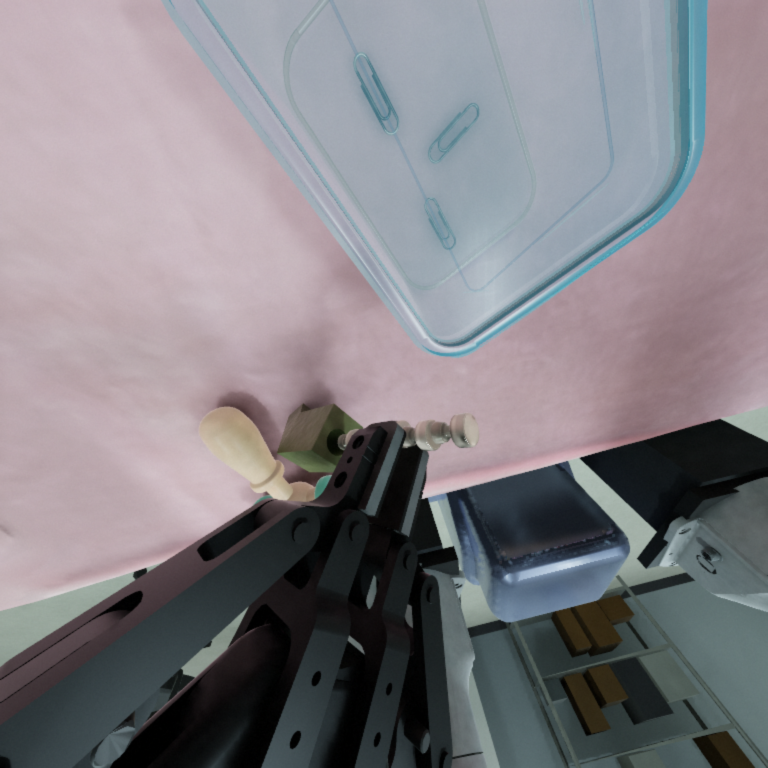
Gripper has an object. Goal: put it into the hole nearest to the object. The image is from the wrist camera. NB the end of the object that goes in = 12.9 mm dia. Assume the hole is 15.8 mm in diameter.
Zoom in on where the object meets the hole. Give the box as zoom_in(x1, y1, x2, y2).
zoom_in(310, 400, 410, 500)
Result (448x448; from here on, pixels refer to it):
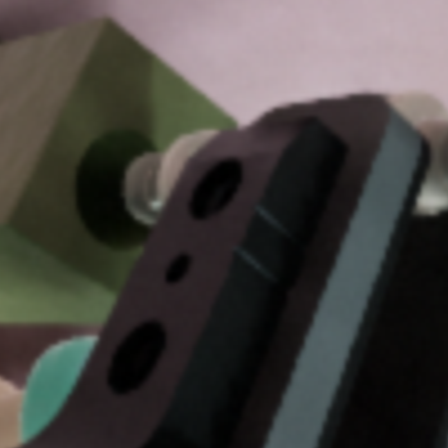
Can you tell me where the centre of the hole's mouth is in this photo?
(124, 188)
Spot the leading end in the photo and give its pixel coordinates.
(147, 189)
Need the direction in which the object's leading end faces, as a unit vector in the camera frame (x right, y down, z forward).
[-0.70, 0.21, 0.68]
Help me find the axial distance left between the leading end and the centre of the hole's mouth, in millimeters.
2 mm
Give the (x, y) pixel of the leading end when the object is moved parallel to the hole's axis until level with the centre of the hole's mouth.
(135, 190)
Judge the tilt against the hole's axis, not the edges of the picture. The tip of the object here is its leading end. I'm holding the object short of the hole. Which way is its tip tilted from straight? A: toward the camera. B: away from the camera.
B
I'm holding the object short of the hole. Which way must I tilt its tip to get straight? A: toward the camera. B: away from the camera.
A
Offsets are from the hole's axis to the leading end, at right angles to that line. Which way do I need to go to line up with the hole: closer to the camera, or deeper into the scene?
Closer to the camera.
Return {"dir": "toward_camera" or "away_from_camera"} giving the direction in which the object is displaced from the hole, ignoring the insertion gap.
{"dir": "away_from_camera"}
